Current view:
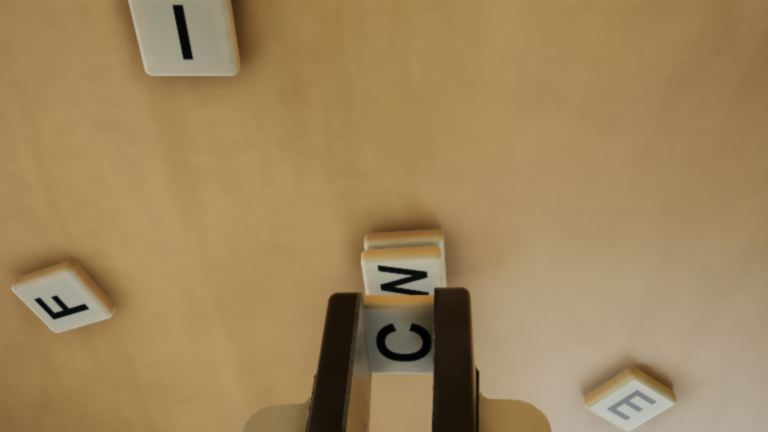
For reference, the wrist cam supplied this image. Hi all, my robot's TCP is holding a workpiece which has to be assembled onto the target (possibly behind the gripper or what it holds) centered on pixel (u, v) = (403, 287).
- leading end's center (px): [404, 329]
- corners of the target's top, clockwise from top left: [359, 259], [441, 255], [445, 313], [368, 316]
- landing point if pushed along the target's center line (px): [404, 273]
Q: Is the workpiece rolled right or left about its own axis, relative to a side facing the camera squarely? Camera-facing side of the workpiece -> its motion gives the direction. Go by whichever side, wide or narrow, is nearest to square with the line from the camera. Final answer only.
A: left
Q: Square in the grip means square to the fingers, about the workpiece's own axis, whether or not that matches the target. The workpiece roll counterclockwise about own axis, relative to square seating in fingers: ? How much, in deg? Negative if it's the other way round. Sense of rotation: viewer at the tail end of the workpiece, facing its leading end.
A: -2
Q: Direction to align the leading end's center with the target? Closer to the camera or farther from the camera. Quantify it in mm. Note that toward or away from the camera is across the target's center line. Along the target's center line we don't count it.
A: farther, 5 mm
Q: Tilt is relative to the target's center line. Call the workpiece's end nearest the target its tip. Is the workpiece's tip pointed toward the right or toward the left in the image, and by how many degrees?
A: Toward the right, 2°
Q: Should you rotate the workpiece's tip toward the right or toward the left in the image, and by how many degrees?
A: Toward the left, 2°
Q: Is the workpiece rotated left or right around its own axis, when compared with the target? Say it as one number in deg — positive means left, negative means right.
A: -2
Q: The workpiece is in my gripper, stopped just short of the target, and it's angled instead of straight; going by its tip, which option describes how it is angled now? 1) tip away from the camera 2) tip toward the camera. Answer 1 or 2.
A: 1
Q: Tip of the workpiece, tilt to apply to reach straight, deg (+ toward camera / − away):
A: 11°
